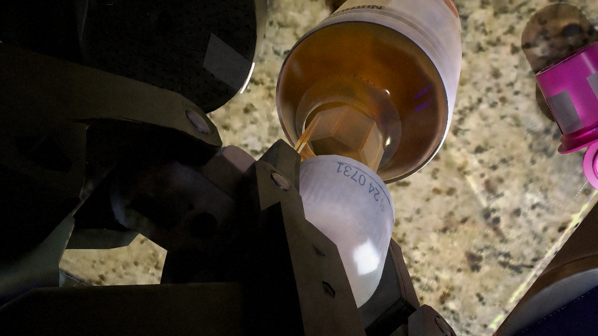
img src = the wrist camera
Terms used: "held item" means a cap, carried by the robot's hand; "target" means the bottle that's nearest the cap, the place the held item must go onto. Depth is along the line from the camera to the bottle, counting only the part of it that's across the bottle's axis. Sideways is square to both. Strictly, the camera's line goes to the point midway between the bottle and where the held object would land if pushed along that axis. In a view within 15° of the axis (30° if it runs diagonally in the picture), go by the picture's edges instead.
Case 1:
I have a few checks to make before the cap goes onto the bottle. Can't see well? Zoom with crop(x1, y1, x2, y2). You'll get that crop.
crop(220, 50, 450, 280)
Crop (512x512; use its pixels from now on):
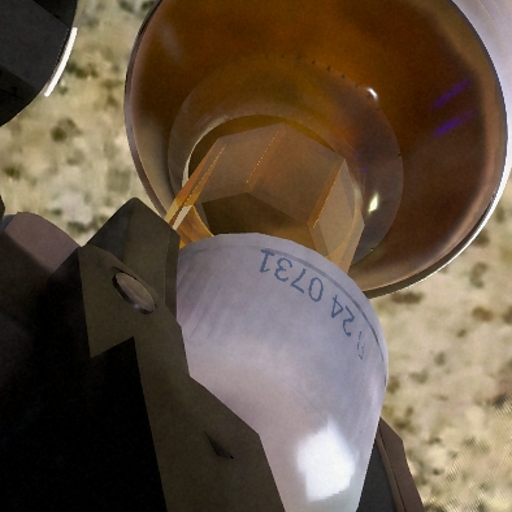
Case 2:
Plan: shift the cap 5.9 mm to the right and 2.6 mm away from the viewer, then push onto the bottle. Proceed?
No. That move goes the wrong way. Shift the cap 5.9 mm to the left and 2.6 mm away from the viewer. Then slide it straight on.
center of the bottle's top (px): (240, 274)
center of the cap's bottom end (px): (254, 354)
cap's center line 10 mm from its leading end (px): (234, 400)
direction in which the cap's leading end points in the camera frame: [0.27, -0.43, 0.86]
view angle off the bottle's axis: 28°
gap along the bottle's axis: 20.4 mm
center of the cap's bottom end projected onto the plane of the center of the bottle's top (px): (289, 279)
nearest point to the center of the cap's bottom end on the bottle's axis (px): (199, 348)
